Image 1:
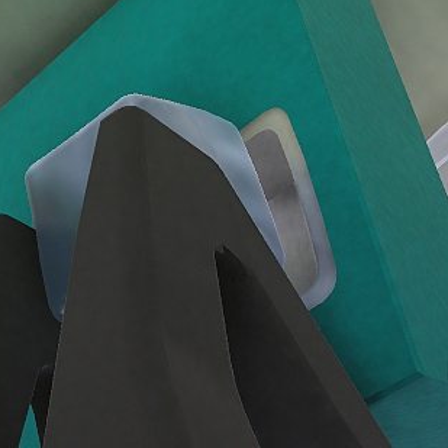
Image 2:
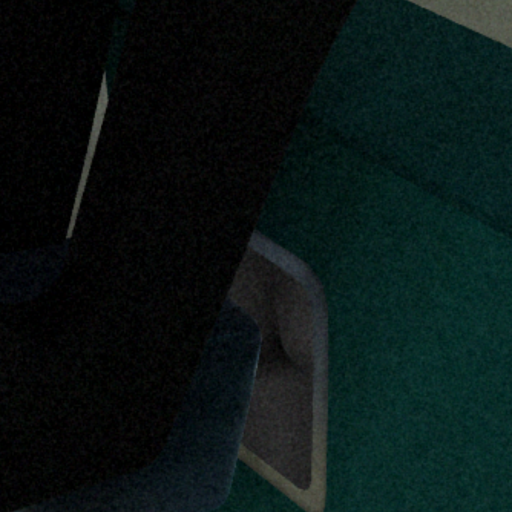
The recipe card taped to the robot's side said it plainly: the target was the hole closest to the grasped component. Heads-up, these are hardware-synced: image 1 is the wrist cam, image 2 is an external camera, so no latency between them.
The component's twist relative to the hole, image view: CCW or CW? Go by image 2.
CW
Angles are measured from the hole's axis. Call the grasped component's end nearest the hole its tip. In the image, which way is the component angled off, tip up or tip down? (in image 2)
Tip down
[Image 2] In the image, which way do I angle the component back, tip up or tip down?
Tip up
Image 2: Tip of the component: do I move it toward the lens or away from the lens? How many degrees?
Toward the lens, 4°
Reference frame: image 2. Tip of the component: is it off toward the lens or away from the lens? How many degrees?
Away from the lens, 4°
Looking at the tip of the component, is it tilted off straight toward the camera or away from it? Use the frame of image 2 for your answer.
Away
